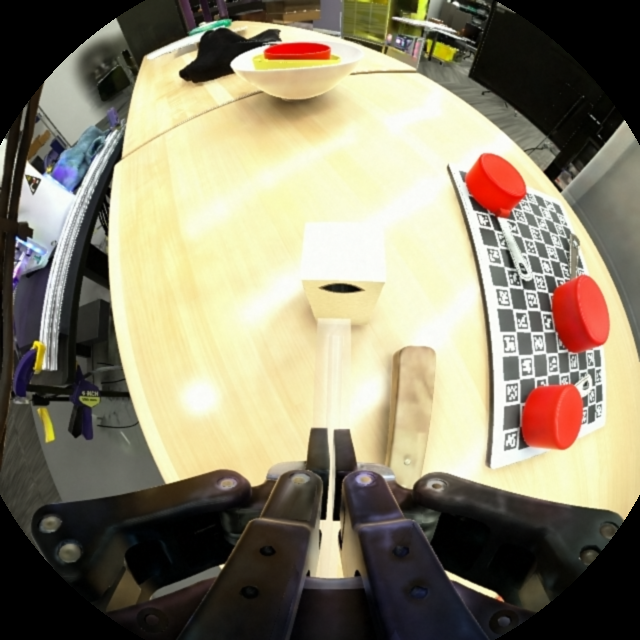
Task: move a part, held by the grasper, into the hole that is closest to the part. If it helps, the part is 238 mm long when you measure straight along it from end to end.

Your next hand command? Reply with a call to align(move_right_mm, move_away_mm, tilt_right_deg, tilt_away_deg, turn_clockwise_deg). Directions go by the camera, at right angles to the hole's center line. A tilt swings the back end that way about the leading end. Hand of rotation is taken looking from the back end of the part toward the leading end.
align(2.8, 5.1, -1, -14, 0)

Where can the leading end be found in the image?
[334, 318]

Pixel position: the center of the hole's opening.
[341, 288]

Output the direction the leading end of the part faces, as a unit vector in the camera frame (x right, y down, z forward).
[0.02, -1.00, 0.01]

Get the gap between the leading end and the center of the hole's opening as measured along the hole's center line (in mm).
15.5

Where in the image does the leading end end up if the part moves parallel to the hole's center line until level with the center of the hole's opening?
[335, 283]
